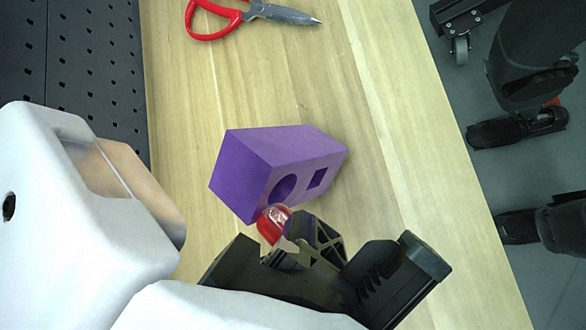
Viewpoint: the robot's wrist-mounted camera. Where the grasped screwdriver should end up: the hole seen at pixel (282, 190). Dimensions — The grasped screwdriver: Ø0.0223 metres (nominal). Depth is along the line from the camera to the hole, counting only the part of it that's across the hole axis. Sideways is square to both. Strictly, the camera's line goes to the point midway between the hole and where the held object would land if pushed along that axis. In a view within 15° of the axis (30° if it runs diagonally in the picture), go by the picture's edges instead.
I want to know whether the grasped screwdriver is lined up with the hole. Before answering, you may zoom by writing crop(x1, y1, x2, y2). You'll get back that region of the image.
crop(190, 130, 310, 250)
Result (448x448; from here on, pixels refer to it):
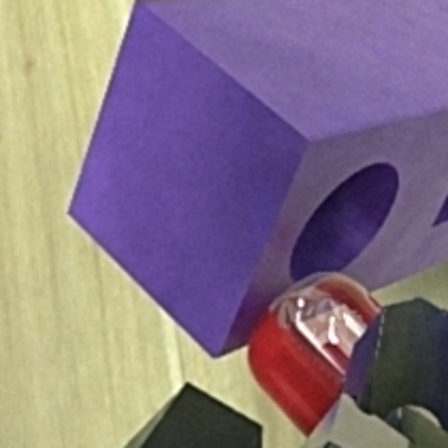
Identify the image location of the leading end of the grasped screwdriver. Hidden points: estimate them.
x=287, y=311
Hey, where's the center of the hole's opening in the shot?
x=345, y=225
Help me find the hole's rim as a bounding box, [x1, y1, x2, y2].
[289, 162, 399, 286]
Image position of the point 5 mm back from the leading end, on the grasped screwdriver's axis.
x=307, y=332
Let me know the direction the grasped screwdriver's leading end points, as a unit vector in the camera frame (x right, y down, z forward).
[-0.68, -0.60, 0.43]
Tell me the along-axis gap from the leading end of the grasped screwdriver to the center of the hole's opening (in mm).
1 mm
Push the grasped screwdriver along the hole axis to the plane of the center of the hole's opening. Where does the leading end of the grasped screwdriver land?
x=283, y=306
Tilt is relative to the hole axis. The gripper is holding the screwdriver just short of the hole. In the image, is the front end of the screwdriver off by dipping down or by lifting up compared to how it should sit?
up
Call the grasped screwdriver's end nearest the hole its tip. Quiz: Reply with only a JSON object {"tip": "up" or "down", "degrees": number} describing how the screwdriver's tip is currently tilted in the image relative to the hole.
{"tip": "up", "degrees": 3}
